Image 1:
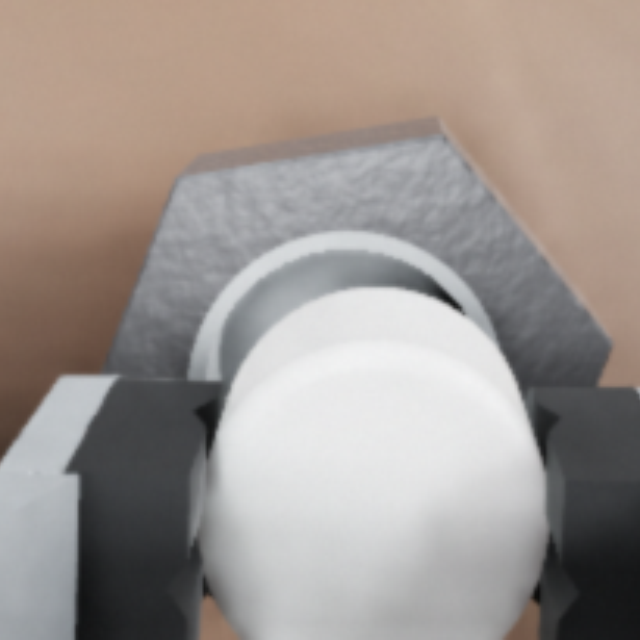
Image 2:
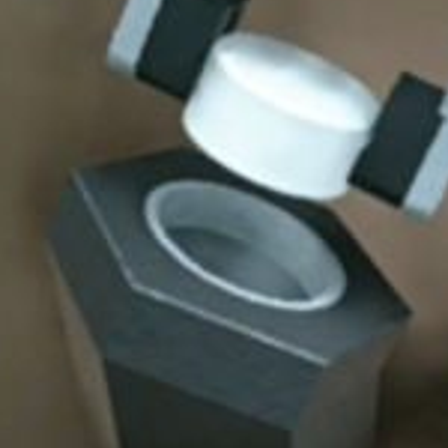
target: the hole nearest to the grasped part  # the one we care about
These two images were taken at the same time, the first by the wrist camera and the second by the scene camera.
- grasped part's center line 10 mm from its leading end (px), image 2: [291, 98]
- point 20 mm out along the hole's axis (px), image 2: [294, 145]
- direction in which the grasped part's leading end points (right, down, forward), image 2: [-0.41, 0.83, 0.37]
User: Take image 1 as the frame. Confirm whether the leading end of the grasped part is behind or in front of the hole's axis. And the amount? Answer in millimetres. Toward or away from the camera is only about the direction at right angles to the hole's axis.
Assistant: 4 mm in front
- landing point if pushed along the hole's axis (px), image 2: [223, 241]
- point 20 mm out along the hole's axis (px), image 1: [337, 486]
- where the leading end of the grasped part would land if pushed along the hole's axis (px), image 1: [376, 356]
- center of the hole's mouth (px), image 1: [346, 390]
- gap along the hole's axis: 19 mm
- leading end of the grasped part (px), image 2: [266, 150]
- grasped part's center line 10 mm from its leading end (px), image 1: [374, 496]
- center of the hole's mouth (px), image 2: [247, 241]
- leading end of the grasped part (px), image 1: [374, 436]
